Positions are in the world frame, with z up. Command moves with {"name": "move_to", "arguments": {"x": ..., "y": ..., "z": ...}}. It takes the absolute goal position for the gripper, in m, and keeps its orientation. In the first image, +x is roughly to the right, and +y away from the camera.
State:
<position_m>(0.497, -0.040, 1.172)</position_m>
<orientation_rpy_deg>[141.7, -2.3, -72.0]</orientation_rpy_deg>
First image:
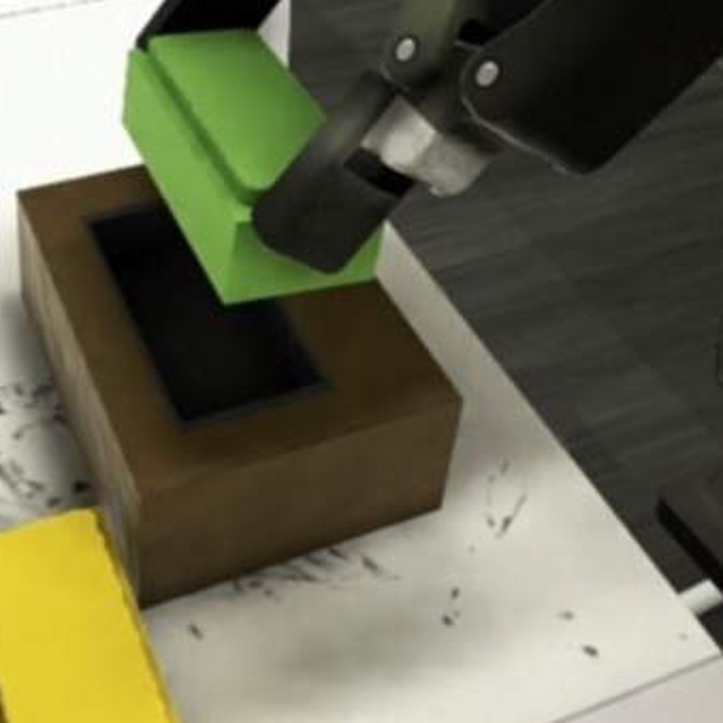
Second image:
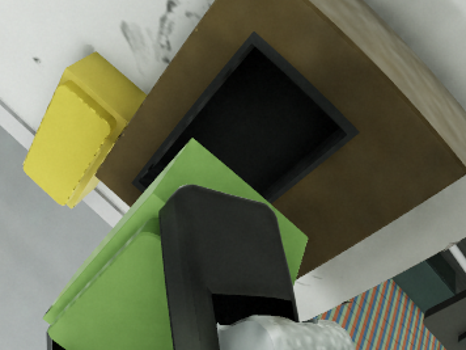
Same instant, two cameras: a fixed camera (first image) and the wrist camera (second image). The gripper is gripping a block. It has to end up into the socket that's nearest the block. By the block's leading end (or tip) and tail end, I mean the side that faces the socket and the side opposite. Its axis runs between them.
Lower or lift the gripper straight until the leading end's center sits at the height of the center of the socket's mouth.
{"name": "move_to", "arguments": {"x": 0.497, "y": -0.040, "z": 1.137}}
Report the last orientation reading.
[141.7, -2.3, -72.0]
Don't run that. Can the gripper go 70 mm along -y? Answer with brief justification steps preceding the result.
Now at (0.497, -0.040, 1.172)
Move by (0.000, -0.070, 0.000)
x: 0.497 + 0.000 = 0.497
y: -0.040 - 0.070 = -0.110
z: 1.172 + 0.000 = 1.172
Answer: {"name": "move_to", "arguments": {"x": 0.497, "y": -0.110, "z": 1.172}}
